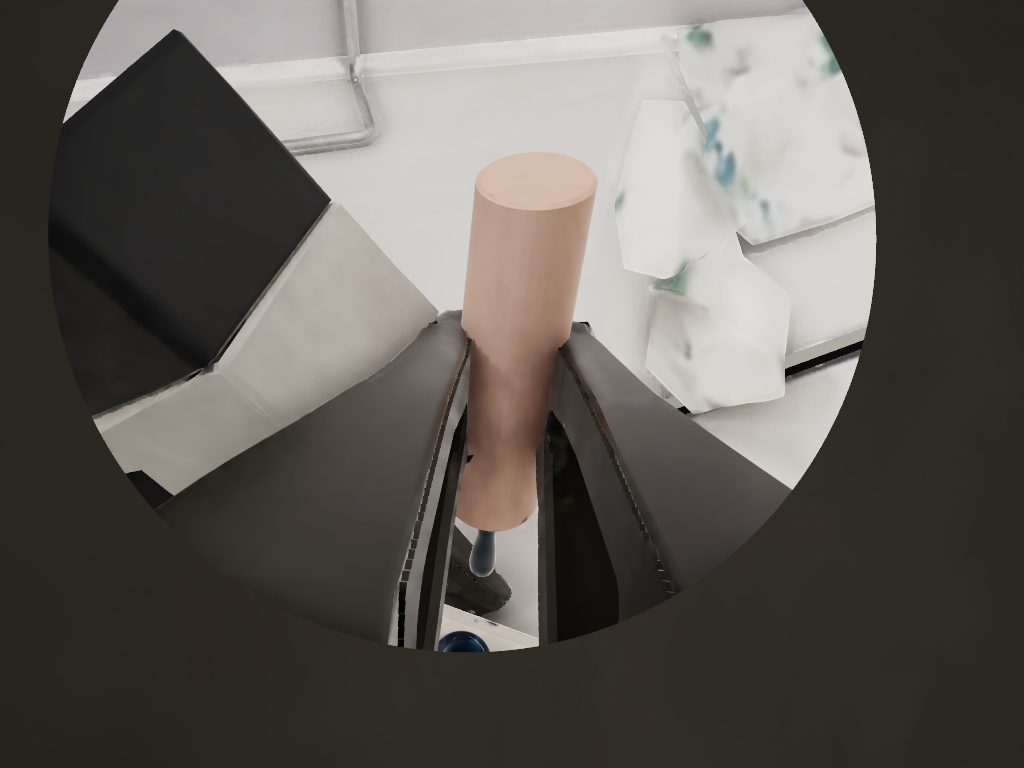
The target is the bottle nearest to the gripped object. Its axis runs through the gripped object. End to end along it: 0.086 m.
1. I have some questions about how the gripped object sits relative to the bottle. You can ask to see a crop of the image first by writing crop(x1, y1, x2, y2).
crop(320, 488, 600, 768)
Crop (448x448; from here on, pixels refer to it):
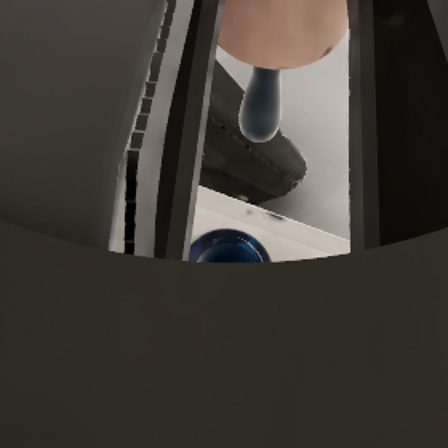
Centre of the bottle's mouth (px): (226, 272)
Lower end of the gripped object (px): (258, 130)
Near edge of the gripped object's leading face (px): (255, 147)
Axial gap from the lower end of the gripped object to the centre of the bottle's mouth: 12 mm
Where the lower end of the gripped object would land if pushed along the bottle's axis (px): (251, 174)
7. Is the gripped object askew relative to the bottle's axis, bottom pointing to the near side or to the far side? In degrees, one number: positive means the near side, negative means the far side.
4.3
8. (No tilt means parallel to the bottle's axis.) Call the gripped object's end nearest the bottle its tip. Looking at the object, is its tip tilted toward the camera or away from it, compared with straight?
toward
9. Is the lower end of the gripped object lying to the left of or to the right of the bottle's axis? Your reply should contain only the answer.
Right
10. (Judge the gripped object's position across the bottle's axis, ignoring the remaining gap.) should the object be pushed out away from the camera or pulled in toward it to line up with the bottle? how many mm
pulled in toward the camera, 12 mm
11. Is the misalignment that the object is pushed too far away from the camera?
Yes
